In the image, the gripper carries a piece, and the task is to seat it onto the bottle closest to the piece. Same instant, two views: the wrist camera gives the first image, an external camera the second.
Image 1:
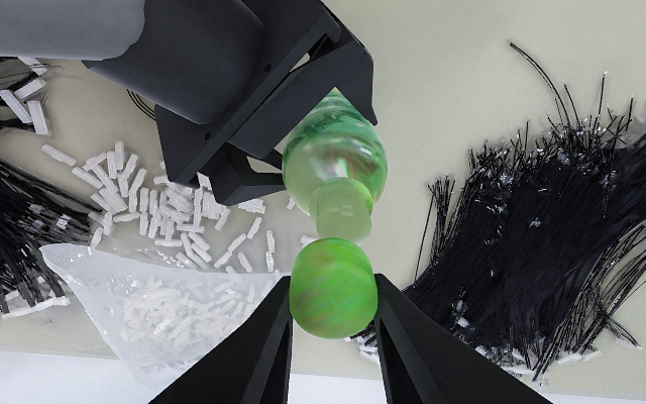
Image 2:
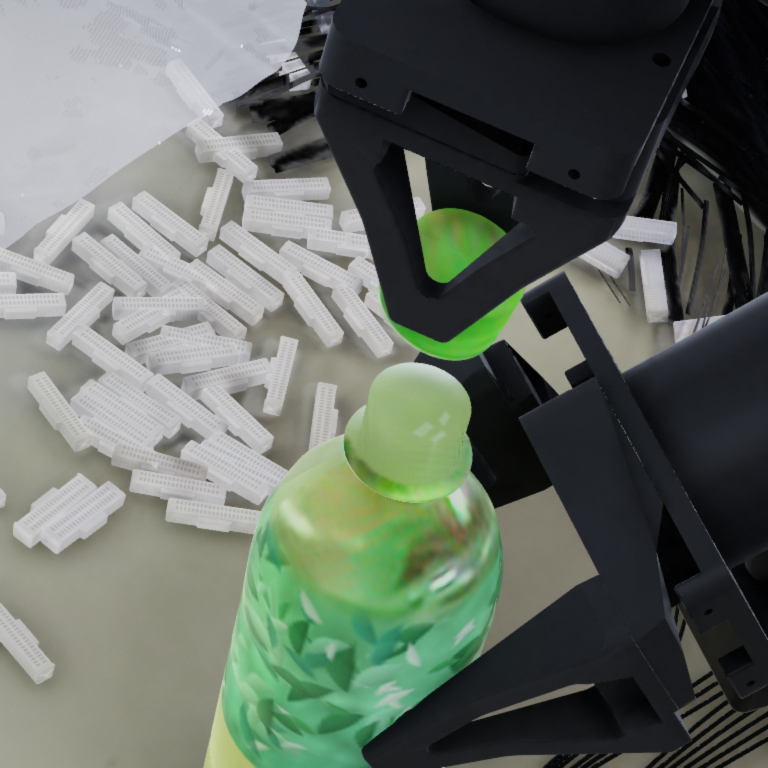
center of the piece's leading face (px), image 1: [331, 273]
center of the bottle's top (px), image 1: [344, 227]
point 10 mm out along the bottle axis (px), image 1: [346, 241]
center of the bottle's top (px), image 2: [420, 401]
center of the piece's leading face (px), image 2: [437, 307]
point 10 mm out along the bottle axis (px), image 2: [428, 373]
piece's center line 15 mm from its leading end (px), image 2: [463, 268]
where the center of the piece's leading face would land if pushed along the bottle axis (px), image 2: [417, 377]
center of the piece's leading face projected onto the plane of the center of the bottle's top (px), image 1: [328, 234]

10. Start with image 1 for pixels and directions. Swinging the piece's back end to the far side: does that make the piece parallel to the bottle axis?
yes

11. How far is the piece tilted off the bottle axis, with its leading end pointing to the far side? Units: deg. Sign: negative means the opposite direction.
13

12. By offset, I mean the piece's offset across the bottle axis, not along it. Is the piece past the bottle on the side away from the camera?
Yes

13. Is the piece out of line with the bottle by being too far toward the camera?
No
